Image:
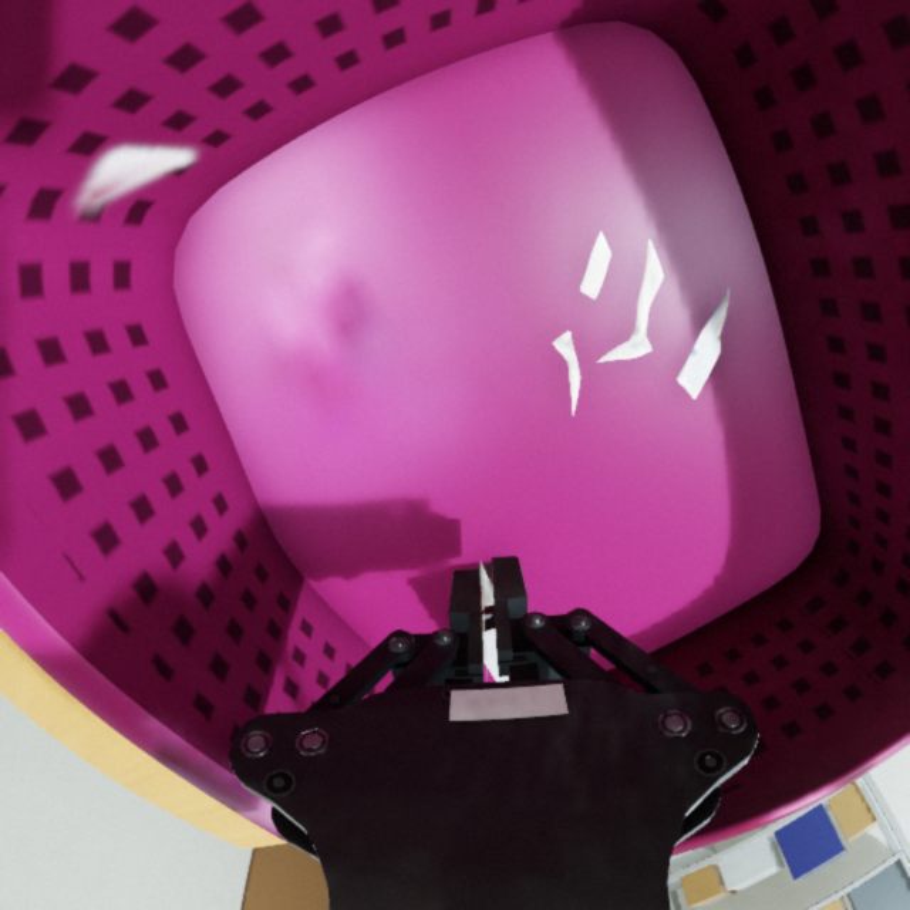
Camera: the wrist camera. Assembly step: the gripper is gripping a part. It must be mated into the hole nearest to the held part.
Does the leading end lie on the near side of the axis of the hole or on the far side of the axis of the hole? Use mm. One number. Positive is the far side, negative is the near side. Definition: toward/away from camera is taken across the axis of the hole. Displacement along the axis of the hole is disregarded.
-2.2
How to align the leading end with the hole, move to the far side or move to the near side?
far side
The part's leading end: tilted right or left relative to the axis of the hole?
left
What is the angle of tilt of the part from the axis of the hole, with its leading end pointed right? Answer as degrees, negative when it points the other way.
-15.1
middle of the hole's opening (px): (484, 617)
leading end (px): (488, 605)
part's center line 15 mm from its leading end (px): (481, 562)
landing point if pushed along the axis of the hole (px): (495, 617)
